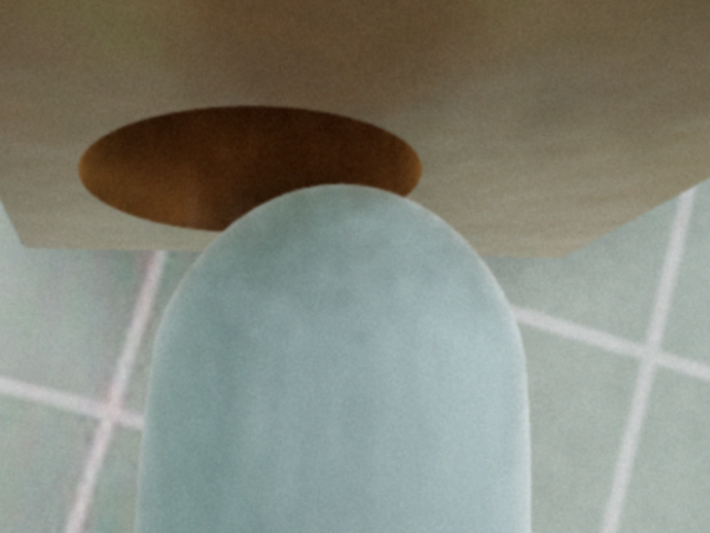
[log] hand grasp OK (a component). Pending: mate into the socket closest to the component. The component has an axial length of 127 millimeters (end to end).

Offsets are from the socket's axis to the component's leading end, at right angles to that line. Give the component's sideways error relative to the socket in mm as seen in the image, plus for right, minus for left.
+8 mm

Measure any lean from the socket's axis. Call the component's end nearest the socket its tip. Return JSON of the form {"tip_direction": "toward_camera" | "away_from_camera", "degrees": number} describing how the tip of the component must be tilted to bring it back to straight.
{"tip_direction": "away_from_camera", "degrees": 4}

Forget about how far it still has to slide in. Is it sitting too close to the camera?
Yes

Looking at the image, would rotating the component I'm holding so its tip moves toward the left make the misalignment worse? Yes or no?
No
